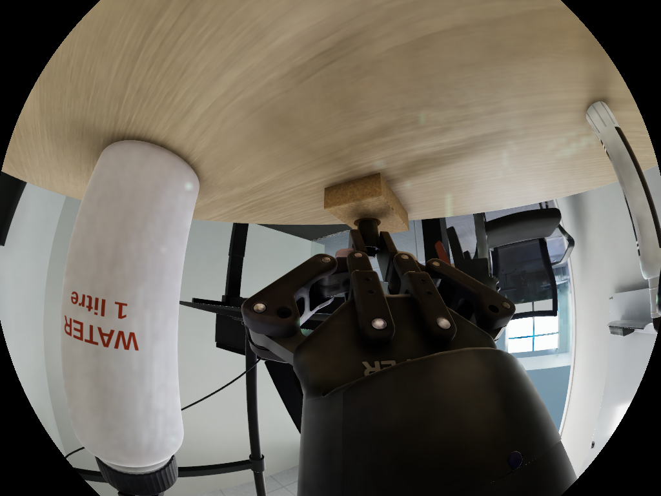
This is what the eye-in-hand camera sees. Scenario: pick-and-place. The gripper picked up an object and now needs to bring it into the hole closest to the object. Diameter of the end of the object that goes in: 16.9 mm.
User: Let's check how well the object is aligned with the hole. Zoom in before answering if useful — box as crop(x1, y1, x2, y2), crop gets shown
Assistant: crop(330, 190, 430, 290)
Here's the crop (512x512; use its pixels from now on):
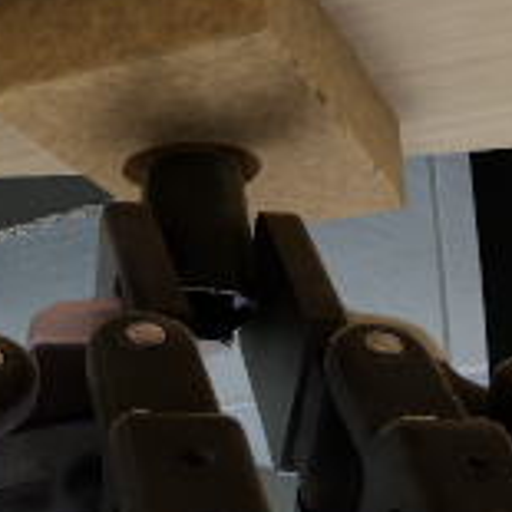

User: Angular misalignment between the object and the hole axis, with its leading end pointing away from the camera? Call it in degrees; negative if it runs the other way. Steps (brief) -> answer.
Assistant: Leading end at [191, 175]
20 mm back along its center line: [197, 293]
If it were straight, that would be at [195, 300]
The difference has a component of 5.7 px nearer to the camera
At about 1.84 px/mm, that's 5.7 / 1.84 = 3.1 mm
Its tail end leans asin(3.1 / 20) = 9° that way, so its leading end points further from the camera
So: 9

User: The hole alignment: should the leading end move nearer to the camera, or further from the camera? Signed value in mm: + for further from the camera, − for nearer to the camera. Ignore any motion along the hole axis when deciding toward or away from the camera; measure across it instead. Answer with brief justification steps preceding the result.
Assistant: Leading end at [191, 175], hole at [191, 169]
Gap along the axis ≈ 5.1 mm
Pushed straight in, it lands at [190, 144]
Its miss has a component of 24.7 px nearer to the camera
Scale that way ≈ 2.39 px/mm
Offset = 24.7 / 2.39 = 10.3 mm
So: 10.3
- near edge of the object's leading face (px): [190, 148]
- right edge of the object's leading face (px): [242, 173]
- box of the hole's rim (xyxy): [122, 142, 261, 194]
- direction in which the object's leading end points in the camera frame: [0.03, -0.91, 0.42]
